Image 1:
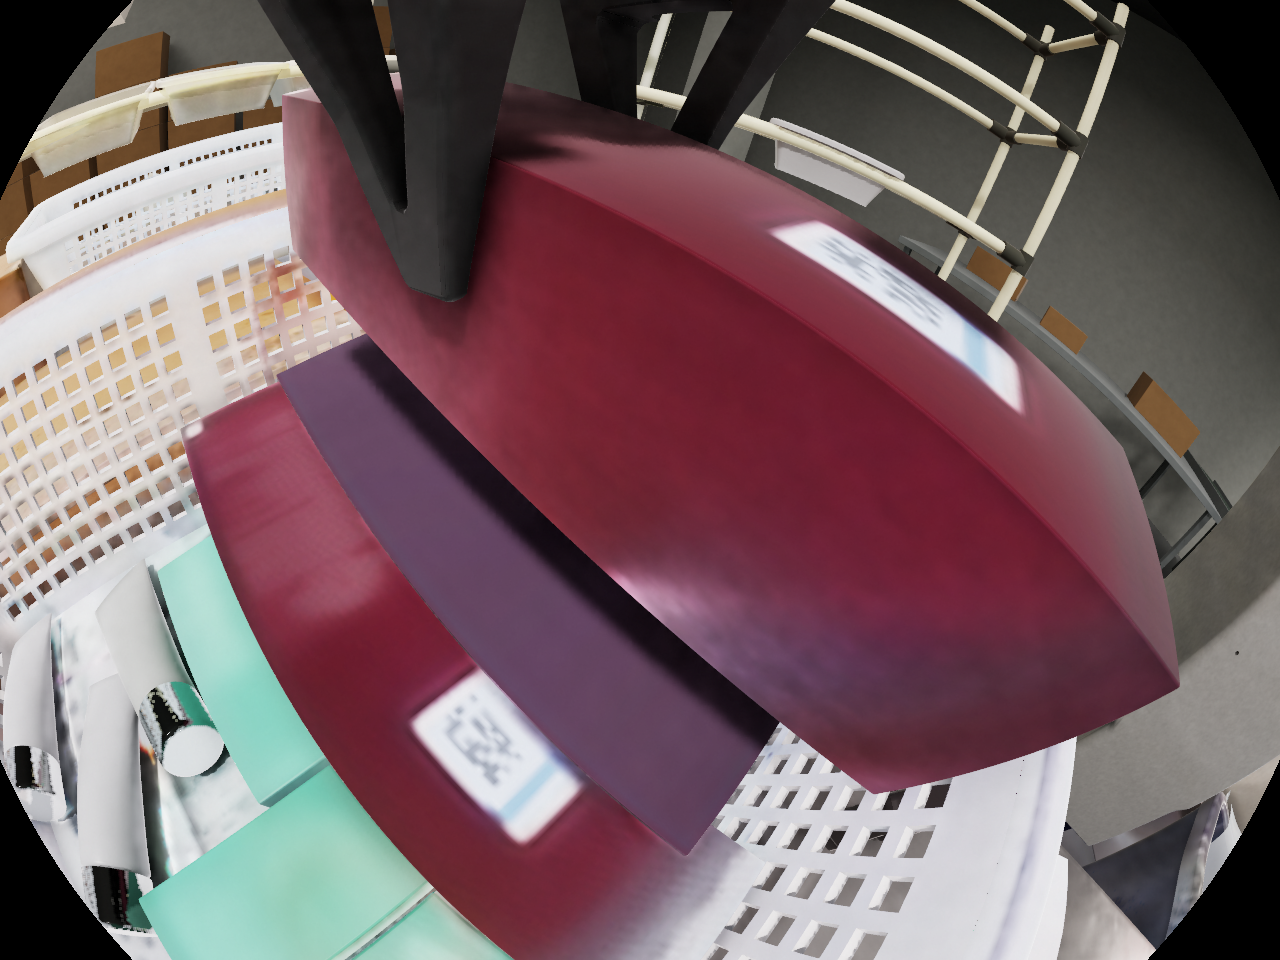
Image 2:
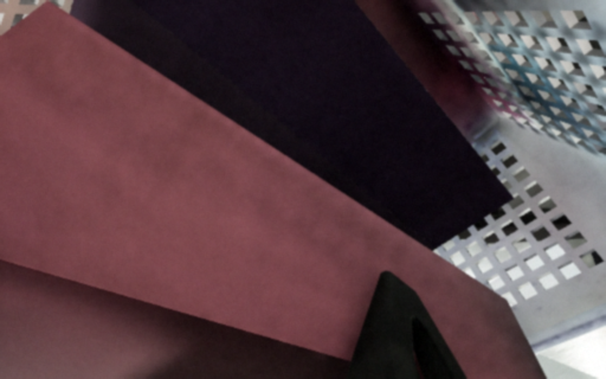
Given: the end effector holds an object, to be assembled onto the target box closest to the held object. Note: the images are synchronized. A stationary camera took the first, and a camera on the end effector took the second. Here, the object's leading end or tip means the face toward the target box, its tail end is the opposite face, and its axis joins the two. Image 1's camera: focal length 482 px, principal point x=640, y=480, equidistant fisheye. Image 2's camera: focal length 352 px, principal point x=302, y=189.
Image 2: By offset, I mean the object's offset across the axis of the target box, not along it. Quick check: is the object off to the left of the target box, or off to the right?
It's off to the right.

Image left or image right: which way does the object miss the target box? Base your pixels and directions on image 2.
Image right

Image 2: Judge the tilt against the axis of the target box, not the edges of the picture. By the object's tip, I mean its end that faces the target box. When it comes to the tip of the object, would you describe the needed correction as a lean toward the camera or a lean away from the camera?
Away

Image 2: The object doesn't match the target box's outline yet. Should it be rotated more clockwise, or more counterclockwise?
It should be rotated more clockwise.

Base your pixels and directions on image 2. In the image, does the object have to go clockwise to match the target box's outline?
Yes.

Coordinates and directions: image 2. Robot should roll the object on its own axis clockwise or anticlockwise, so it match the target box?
clockwise

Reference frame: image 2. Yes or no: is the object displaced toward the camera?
Yes
